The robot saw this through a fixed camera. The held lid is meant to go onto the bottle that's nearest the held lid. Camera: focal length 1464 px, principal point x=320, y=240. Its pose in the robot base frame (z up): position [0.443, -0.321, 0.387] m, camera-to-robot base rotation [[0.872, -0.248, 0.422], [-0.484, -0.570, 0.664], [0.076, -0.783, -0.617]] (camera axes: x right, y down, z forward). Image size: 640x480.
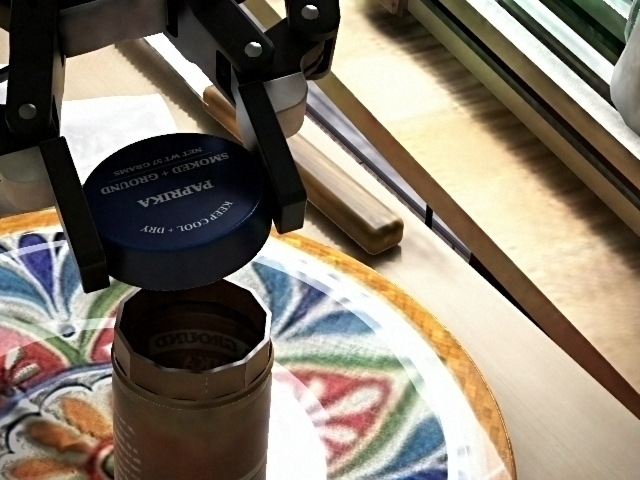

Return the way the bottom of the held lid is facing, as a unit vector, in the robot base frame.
[0.15, -0.02, -0.99]
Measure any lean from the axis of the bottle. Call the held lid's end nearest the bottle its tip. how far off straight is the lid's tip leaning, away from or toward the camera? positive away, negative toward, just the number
+3°
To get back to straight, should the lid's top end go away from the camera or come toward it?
Away
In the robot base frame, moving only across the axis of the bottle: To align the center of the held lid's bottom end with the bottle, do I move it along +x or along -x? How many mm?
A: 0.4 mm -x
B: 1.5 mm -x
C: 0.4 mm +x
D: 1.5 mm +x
D
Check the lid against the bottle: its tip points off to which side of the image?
Right
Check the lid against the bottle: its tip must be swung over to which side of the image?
Left
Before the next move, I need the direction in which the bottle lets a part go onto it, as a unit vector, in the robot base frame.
[0.00, 0.00, -1.00]
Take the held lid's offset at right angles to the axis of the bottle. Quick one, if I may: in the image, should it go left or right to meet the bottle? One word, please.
right
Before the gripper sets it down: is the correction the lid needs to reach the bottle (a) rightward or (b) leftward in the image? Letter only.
a
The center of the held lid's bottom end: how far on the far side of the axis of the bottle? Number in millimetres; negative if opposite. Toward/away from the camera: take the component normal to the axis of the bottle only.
6.1
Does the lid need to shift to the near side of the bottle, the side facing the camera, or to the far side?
near
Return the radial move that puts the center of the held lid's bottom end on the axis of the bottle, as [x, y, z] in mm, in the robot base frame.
[1.5, -7.4, 0.0]
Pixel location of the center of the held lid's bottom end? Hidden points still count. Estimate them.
x=179, y=226
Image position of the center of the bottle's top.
x=193, y=319
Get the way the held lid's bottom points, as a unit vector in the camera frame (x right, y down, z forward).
[0.07, 0.75, 0.66]
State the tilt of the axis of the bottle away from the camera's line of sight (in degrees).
48 deg
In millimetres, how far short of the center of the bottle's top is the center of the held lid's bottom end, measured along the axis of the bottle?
28.5 mm
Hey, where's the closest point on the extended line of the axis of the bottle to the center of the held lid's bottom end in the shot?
x=196, y=240
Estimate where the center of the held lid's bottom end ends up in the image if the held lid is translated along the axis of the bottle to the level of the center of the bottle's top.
x=177, y=305
